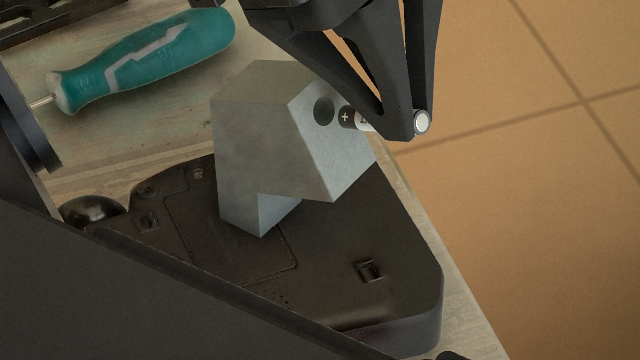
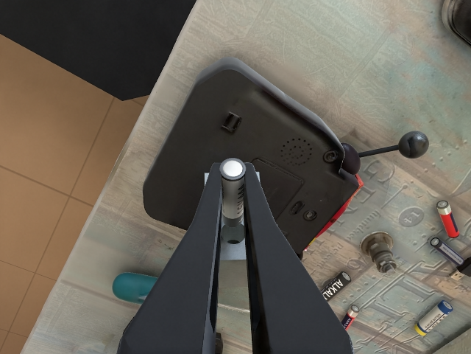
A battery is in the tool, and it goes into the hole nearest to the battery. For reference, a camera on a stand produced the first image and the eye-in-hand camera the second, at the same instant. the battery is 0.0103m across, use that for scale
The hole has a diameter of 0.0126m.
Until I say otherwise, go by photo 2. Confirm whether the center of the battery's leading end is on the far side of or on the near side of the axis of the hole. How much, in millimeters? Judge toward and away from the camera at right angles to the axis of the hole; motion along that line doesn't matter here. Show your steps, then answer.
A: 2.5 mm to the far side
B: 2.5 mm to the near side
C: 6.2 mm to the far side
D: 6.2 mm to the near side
Photo 2: leading end at [232, 219], hole at [233, 232]
Photo 1: leading end at [343, 116], hole at [324, 111]
Let g be the gap along the axis, d the offset away from photo 2's camera, and s the offset to the right in photo 2
s ≈ -0.8 mm
In photo 2 it looks 6.2 mm out along the axis: 0.39 g + 0.92 d + 0.01 s = 6.2
In photo 1 it looks 8.4 mm out along the axis: 0.69 g + 0.4 d - 0.6 s = 8.4
Solving: g = 10.0 mm, d = 2.5 mm
Answer: A
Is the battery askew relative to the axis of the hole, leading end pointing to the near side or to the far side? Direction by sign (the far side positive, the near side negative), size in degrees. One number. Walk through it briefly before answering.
If it were straight, the battery would be seen about 25° from end-on
It's seen about 26° from end-on
Its rear end leans 26 - 25 = 1° to the far side, so its leading end points to the near side
Answer: -1
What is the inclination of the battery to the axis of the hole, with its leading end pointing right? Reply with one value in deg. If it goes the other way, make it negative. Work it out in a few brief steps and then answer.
Leading end at [232, 219]
30 mm back along its center line: [232, 187]
If it were straight, that would be at [233, 188]
The difference has a component of 0.8 px left
At about 2.42 px/mm, that's 0.8 / 2.42 = 0.3 mm
Its rear end leans asin(0.3 / 30) = 1° that way, so its leading end points right
Answer: +1
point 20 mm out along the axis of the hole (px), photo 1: [357, 113]
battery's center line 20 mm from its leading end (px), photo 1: [378, 119]
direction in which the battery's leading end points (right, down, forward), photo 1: [-0.70, -0.08, 0.71]
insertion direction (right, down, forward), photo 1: [-0.69, -0.08, 0.72]
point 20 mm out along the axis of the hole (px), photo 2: [234, 214]
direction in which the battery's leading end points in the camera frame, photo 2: [-0.01, 0.54, 0.84]
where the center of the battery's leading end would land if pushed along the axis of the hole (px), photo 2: [232, 227]
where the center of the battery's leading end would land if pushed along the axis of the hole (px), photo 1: [327, 115]
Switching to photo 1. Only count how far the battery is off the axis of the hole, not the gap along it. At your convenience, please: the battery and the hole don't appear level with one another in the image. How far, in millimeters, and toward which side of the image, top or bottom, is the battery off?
Toward the bottom, 1.6 mm
